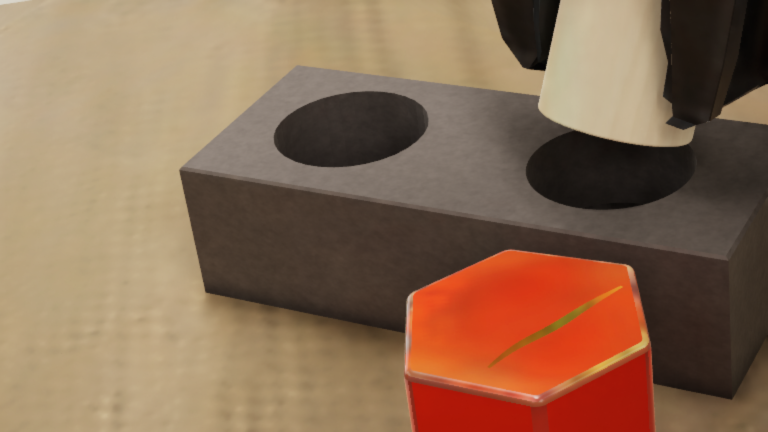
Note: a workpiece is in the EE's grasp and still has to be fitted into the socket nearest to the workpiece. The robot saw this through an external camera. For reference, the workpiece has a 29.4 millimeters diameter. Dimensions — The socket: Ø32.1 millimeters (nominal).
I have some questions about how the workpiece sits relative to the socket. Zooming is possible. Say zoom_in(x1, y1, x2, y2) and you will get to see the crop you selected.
zoom_in(418, 0, 768, 350)
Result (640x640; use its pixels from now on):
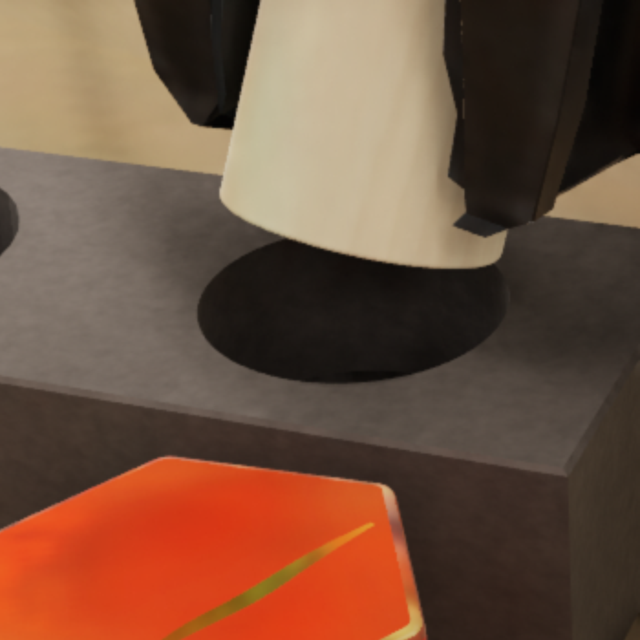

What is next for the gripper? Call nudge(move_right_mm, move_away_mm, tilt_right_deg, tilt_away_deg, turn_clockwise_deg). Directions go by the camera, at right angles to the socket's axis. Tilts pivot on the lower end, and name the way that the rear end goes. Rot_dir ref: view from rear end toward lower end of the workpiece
nudge(-1.2, -1.2, -16, -16, 0)
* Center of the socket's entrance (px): (351, 302)
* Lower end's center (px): (359, 226)
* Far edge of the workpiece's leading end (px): (346, 194)
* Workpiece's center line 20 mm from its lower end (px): (402, 36)
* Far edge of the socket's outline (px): (347, 227)
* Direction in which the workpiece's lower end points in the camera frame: [-0.18, 0.94, 0.29]
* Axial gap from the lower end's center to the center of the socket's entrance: 0.0082 m
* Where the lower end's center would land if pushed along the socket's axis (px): (363, 295)
